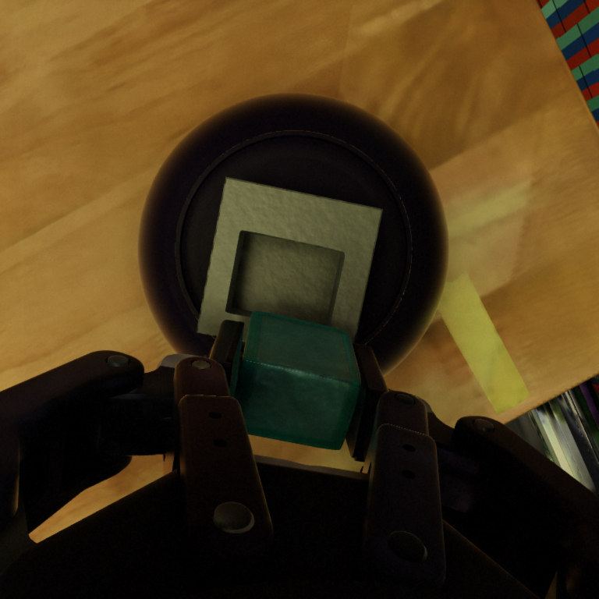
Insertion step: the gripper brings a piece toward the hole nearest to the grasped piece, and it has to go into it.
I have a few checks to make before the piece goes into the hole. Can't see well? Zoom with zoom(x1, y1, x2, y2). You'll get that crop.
zoom(50, 130, 420, 500)
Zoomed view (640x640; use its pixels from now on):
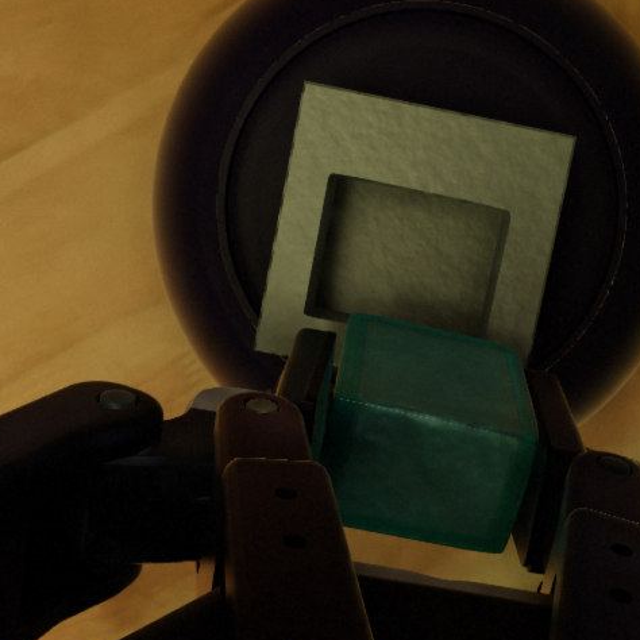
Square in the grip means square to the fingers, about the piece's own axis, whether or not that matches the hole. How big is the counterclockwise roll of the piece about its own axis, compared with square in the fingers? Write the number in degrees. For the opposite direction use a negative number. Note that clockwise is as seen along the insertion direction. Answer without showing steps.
-2
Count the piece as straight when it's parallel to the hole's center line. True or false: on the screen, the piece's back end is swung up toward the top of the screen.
False
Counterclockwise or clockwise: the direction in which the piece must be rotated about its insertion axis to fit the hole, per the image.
counterclockwise
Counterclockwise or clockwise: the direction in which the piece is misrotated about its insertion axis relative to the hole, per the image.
clockwise
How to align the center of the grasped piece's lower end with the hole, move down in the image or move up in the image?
up
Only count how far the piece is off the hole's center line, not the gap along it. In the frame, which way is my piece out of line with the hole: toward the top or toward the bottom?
bottom
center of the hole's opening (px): x=407, y=262
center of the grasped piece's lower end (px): x=420, y=384
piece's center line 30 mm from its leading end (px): x=423, y=464
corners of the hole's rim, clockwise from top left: x=329, y=171, x=512, y=208, x=483, y=351, x=301, y=315
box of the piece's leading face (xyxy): [325, 308, 518, 455]
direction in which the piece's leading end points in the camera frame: [-0.02, -0.34, 0.94]
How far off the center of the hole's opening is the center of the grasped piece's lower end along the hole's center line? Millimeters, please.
Hard to tell from nearly end-on: about 12 to 32 mm. A look from the side would help.
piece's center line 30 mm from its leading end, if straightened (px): x=420, y=417
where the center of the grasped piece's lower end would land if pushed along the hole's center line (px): x=420, y=370
